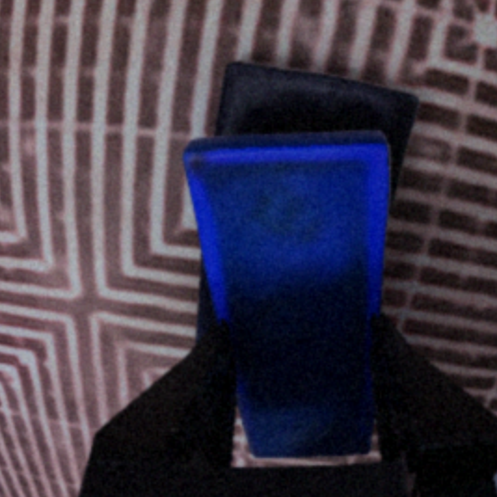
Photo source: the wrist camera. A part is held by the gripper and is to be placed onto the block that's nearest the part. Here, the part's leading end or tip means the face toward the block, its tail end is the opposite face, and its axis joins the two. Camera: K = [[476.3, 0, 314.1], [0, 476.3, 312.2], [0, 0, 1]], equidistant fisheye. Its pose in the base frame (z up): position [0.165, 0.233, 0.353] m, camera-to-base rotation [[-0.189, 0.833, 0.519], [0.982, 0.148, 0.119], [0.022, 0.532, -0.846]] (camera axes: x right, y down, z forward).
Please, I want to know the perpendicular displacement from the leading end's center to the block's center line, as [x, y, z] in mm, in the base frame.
[-12.9, -7.8, 0.0]
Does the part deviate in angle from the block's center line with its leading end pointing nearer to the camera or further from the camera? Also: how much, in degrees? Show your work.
If it were straight, the part would be seen about 34° from end-on
It's seen about 42° from end-on
Its tail end leans 42 - 34 = 8° further from the camera, so its leading end points nearer to the camera
Answer: Nearer, 8 degrees
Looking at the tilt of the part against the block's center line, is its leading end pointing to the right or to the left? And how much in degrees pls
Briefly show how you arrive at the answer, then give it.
Leading end at [301, 324]
10 mm back along its center line: [301, 343]
If it were straight, that would be at [301, 340]
The difference has a component of 0.1 px to the right
At about 2.9 px/mm, that's 0.1 / 2.9 = 0.0 mm
Its tail end leans asin(0.0 / 10) = 0° that way
Answer: 0 degrees
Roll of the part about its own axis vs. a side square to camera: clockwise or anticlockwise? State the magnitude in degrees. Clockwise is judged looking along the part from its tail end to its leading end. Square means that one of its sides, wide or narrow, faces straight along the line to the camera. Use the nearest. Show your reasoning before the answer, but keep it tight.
Across its leading end, its midline runs from [225, 327] to [377, 320]
Square to the camera, that would run from [225, 323] to [377, 324]
So it's rolled about 4° anticlockwise
Answer: Anticlockwise, 4 degrees
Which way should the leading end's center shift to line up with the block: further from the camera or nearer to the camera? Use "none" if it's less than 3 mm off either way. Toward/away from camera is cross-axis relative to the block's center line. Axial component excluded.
Nearer
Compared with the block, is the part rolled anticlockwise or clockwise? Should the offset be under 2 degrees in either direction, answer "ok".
Anticlockwise
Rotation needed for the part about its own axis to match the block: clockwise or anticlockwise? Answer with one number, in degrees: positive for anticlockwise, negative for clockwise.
-14
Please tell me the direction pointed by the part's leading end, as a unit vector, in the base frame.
[-0.15, -0.02, -0.99]
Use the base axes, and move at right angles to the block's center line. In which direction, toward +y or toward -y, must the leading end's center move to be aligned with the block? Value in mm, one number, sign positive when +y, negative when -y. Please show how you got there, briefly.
Move to the right ≈ -5.9 mm, along [-0.14, 0.99, 0.00]
Move further from the camera ≈ -13.8 mm, along [0.99, 0.14, 0.00]
y: -5.9 × 0.99 + -13.8 × 0.14 = -7.8 mm
Answer: -7.8
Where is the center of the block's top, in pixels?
[286, 273]
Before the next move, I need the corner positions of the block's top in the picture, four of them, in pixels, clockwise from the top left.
[224, 61], [421, 98], [331, 420], [192, 402]
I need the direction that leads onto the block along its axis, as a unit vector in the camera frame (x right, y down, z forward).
[-0.02, -0.53, 0.85]
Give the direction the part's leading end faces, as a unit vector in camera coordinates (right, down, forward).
[-0.02, -0.65, 0.76]
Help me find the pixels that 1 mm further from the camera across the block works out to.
2.4
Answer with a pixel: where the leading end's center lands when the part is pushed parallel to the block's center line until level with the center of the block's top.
[301, 305]
